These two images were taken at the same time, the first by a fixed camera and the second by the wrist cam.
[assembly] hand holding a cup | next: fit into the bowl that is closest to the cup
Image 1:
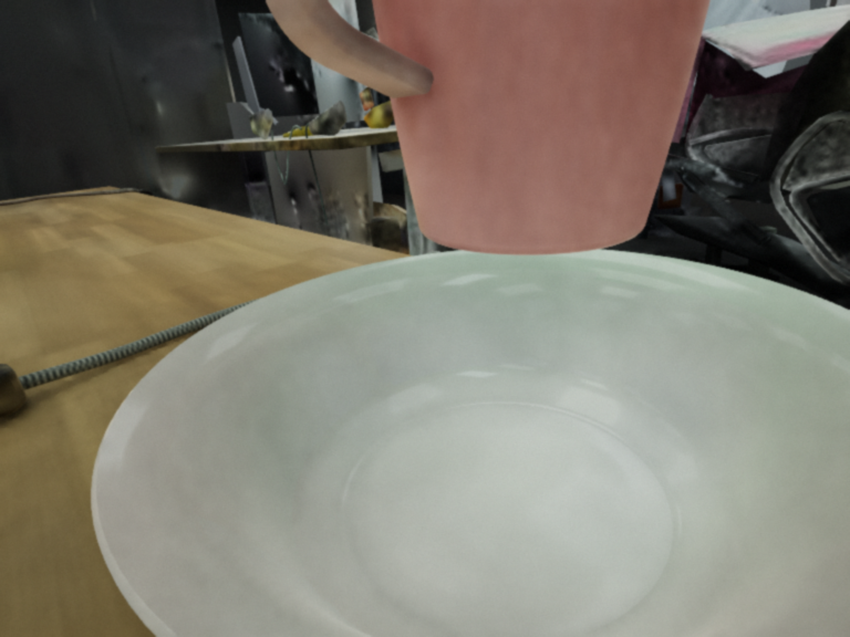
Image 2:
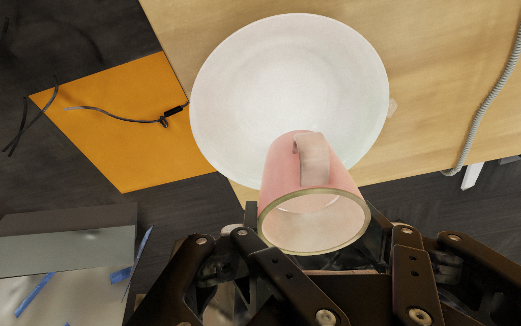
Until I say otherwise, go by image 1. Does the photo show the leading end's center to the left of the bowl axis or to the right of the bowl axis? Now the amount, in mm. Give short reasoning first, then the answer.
Leading end at (527, 228), bowl at (495, 337)
Gap along the axis ≈ 22.1 mm
Pushed straight in, it lands at (527, 316)
Its miss has a component of 31.9 px to the right
Scale that way ≈ 4.26 px/mm
Offset = 31.9 / 4.26 = 7.5 mm
Final answer: Right, 7.5 mm
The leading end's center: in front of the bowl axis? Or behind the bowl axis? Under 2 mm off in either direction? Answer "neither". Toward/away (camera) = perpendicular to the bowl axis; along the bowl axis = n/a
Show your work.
Image 1: leading end at (527, 228), bowl at (495, 337)
Image 2: leading end at (297, 155), bowl at (288, 125)
Let g be the gap along the axis, d the offset away from image 1's camera, and s the offset to the right in image 1
s ≈ 7.5 mm
In image 1 it looks 25.1 mm out along the axis: 0.9 g + 0.43 d - 0.02 s = 25.1
In image 2 it looks 2.3 mm across the axis (right is positive): 0.65 d - 0.76 s = 2.3
Solving: g = 22.2 mm, d = 12.3 mm
Final answer: Behind
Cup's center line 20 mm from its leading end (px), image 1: (529, 136)
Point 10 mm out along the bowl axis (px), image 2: (289, 132)
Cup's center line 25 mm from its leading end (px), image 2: (302, 177)
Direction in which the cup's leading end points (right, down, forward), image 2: [-0.02, -0.66, 0.75]
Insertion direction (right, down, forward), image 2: [-0.03, -0.65, 0.76]
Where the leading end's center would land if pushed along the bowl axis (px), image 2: (294, 139)
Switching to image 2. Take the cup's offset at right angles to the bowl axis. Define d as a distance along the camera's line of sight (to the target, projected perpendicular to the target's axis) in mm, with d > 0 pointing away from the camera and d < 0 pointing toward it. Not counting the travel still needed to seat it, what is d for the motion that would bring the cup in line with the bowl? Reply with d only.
-14.3
